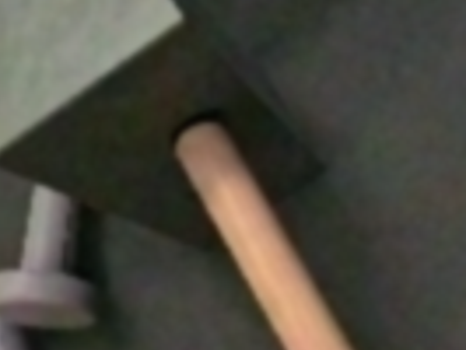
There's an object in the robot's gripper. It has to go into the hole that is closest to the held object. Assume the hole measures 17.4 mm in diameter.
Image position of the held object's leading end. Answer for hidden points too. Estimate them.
(199, 137)

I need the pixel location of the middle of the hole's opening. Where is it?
(203, 132)

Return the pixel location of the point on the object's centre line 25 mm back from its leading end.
(245, 218)

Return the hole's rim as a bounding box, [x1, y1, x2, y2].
[170, 108, 234, 154]

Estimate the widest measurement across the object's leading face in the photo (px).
55 px

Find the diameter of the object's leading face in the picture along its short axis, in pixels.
31 px

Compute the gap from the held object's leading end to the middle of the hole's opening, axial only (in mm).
2.0 mm

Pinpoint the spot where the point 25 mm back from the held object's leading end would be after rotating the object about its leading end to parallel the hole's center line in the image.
(250, 217)

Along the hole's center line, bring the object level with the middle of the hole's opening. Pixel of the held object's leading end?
(195, 131)

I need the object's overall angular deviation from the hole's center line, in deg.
3°
